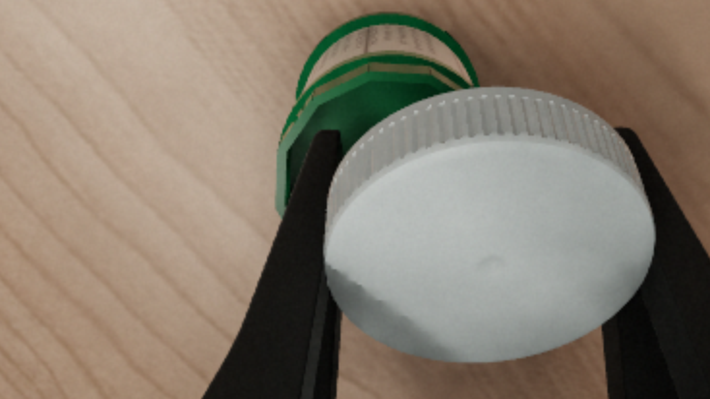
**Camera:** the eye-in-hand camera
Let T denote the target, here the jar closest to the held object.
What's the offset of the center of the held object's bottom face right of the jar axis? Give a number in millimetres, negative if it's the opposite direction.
12
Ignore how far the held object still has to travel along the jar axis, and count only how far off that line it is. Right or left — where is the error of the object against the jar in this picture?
Right
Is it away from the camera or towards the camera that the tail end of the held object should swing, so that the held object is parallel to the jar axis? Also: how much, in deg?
23° towards
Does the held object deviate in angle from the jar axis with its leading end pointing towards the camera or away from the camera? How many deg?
23° towards
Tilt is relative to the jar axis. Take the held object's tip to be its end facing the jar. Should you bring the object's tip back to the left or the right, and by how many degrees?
The left, 5°
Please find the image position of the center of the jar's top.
[392, 183]
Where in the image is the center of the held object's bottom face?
[485, 211]
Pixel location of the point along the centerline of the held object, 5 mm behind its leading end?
[489, 240]
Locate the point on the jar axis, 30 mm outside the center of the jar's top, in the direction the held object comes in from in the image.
[395, 280]
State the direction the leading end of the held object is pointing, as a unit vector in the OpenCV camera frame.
[-0.09, -0.58, 0.81]
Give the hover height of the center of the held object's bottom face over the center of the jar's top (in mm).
16
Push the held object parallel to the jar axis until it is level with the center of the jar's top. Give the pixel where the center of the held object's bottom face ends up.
[471, 170]
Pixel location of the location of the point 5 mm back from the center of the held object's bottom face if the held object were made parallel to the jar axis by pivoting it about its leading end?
[491, 227]
